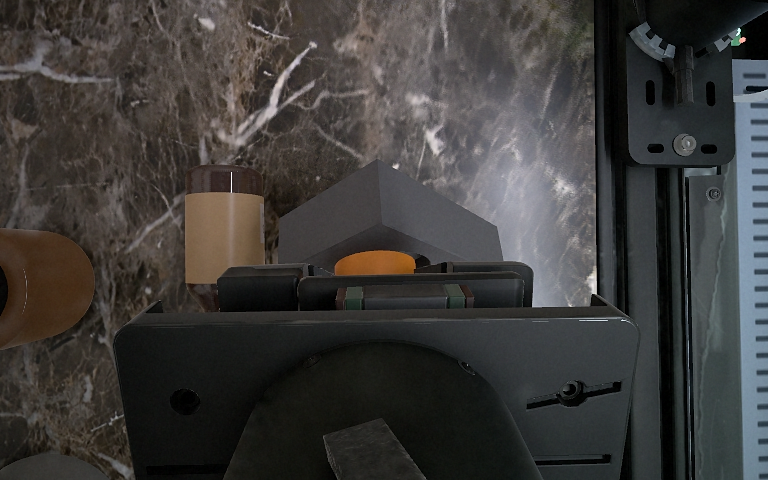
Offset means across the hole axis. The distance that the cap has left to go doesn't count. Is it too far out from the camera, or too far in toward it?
Too far in toward the camera, 16.0 mm.

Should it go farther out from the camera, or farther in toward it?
Farther out from the camera, 16.0 mm.

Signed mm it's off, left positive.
6.1 mm

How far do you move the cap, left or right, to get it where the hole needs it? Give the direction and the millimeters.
6.1 mm right
